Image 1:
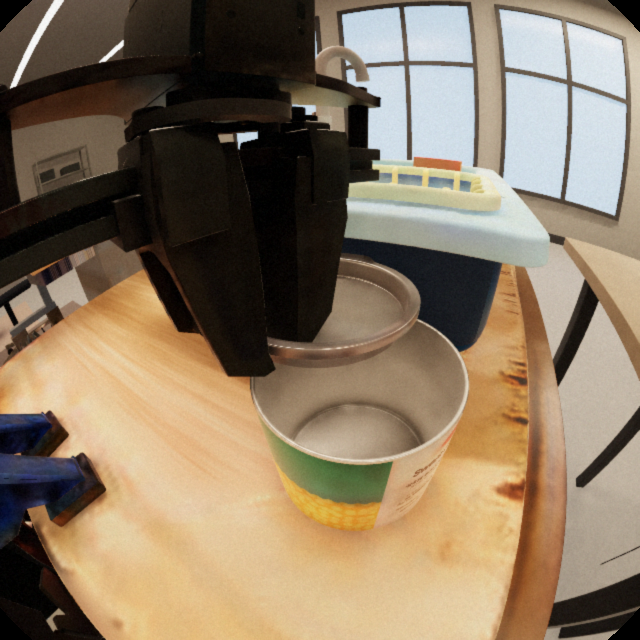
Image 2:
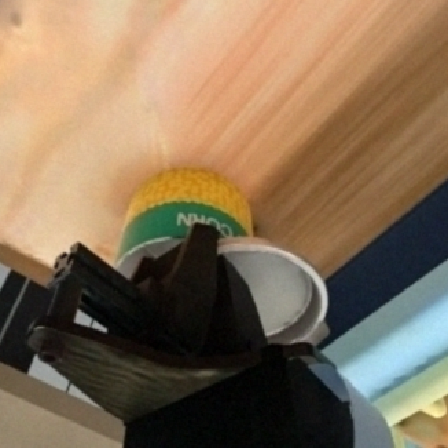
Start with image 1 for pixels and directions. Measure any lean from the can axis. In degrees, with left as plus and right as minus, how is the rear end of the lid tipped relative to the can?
-2°
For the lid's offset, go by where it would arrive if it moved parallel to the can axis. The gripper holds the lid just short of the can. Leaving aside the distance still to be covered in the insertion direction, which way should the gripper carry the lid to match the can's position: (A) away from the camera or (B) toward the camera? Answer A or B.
B
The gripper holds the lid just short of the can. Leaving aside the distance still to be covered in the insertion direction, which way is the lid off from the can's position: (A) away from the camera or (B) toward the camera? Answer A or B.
A
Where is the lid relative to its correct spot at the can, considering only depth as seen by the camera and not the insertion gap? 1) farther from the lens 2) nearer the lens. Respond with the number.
1
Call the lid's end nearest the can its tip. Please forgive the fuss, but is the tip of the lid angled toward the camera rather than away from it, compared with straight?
Yes
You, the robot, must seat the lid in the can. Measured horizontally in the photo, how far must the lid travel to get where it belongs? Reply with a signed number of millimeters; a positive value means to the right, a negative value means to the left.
+11 mm
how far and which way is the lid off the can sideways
11 mm left
